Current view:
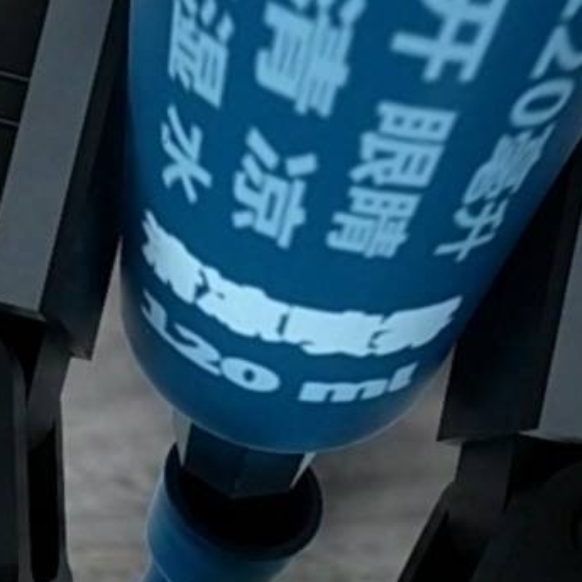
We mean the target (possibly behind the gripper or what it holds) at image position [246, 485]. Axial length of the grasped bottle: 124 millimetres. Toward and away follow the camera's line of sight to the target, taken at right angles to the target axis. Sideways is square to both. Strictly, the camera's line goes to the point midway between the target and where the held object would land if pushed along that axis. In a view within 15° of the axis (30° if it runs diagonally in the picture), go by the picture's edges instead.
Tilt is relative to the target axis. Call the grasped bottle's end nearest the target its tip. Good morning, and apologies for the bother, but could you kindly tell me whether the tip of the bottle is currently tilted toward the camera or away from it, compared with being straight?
Away

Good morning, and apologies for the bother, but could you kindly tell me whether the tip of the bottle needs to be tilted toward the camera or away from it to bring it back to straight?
Toward

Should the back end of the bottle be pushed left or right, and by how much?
Right, 6.6°

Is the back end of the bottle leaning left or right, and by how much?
Left, 6.6°

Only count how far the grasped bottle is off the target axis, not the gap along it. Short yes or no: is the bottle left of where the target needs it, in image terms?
Yes

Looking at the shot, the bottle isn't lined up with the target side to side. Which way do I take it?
Right

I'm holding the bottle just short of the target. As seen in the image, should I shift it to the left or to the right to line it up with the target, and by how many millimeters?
To the right, 4 mm

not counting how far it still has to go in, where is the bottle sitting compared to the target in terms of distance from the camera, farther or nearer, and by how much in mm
nearer, 2 mm

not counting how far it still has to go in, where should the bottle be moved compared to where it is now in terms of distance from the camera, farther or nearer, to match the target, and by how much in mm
farther, 2 mm
